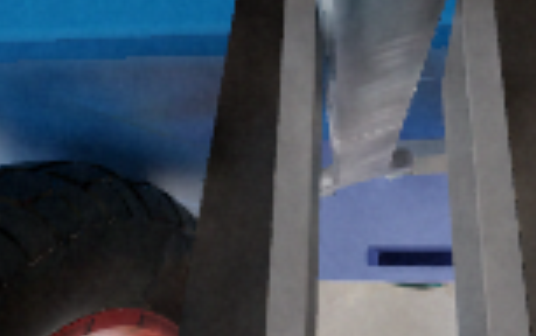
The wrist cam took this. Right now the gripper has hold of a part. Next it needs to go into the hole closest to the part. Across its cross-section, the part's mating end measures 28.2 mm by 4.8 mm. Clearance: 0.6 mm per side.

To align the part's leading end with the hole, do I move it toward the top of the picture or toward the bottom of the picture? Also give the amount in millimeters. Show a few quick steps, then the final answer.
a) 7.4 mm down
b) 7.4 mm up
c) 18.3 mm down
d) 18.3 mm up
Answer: Leading end at (359, 178), hole at (414, 256)
Gap along the axis ≈ 45.4 mm
Pushed straight in, it lands at (376, 197)
Its miss has a component of 59.5 px toward the top of the picture
Scale that way ≈ 3.26 px/mm
Offset = 59.5 / 3.26 = 18.3 mm
Answer: c
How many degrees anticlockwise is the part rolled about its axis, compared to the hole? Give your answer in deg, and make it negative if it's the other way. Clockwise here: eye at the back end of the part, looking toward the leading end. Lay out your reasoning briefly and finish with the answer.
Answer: Across its leading end, its midline runs from (324, 188) to (394, 169)
Matched to the hole, that would run from (322, 178) to (395, 179)
So it's rolled about 16° anticlockwise
Answer: 16
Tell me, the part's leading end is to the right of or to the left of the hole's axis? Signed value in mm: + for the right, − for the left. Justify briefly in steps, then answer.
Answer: Leading end at (359, 178), hole at (414, 256)
Gap along the axis ≈ 45.4 mm
Pushed straight in, it lands at (376, 197)
Its miss has a component of 36.8 px to the left
Scale that way ≈ 3.24 px/mm
Offset = 36.8 / 3.24 = 11.4 mm
Answer: -11.4
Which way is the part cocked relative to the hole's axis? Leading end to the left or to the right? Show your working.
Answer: Leading end at (359, 178)
50 mm back along its center line: (362, 152)
If it were straight, that would be at (330, 148)
The difference has a component of 31.5 px to the right
At about 4.82 px/mm, that's 31.5 / 4.82 = 6.5 mm
Its back end leans asin(6.5 / 50) = 7° that way, so its leading end points to the left
Answer: Left
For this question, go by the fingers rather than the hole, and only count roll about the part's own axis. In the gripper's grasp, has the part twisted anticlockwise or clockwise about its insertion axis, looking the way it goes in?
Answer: Anticlockwise
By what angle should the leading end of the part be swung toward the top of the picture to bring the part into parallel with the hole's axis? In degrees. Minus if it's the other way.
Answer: -1
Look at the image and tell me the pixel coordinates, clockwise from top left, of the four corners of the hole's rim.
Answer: (366, 246), (462, 246), (463, 266), (366, 266)
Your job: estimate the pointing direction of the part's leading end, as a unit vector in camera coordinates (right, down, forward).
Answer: [0.04, 0.22, 0.98]
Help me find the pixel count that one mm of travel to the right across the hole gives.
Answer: 3.3
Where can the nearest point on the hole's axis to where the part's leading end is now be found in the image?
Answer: (404, 249)
